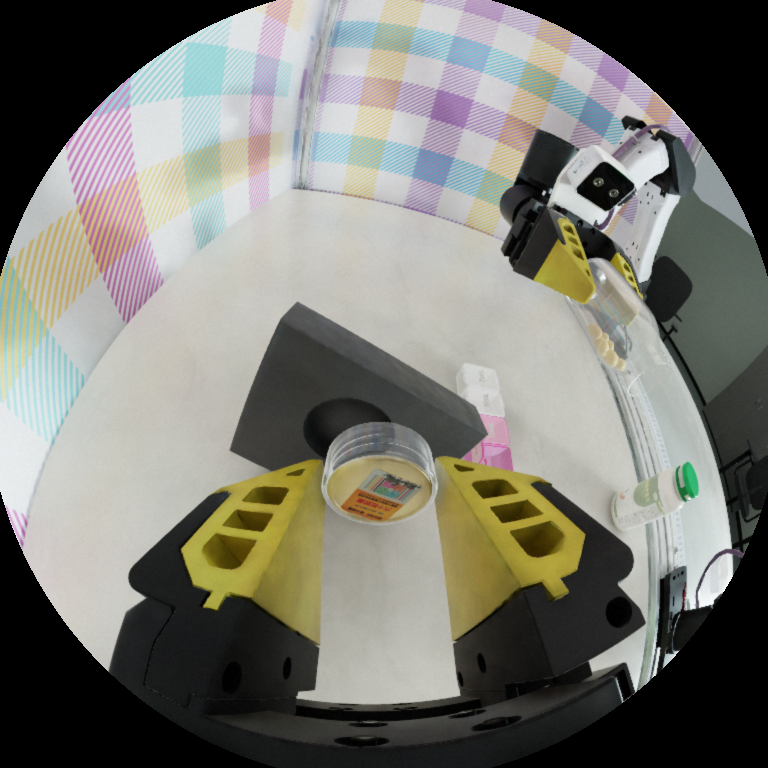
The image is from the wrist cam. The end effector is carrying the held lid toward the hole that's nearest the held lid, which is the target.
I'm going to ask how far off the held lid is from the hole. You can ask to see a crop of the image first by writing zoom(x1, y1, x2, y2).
zoom(270, 370, 500, 600)
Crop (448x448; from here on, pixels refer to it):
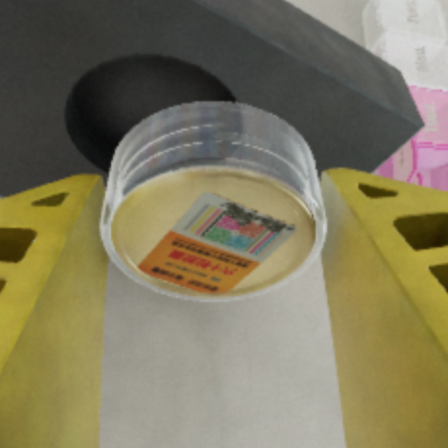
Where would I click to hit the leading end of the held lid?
(213, 182)
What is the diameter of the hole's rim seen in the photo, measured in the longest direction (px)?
179 px
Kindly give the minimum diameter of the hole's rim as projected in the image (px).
129 px
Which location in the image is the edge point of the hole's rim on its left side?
(64, 120)
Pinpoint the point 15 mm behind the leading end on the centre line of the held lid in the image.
(213, 243)
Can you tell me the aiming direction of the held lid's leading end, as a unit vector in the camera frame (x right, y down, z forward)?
[-0.02, -0.47, 0.88]
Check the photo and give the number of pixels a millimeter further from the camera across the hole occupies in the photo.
3.3
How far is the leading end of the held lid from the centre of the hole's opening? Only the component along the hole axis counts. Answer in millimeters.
18.7 mm
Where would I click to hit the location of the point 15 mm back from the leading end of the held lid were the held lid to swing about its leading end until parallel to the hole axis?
(213, 247)
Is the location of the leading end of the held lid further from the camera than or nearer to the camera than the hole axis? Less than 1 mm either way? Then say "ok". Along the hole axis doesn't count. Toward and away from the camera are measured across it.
Nearer
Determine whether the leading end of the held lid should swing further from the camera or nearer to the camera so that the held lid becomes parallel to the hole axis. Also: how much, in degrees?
Nearer, 4.4°
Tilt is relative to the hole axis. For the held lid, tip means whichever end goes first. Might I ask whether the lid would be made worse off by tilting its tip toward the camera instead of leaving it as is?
No
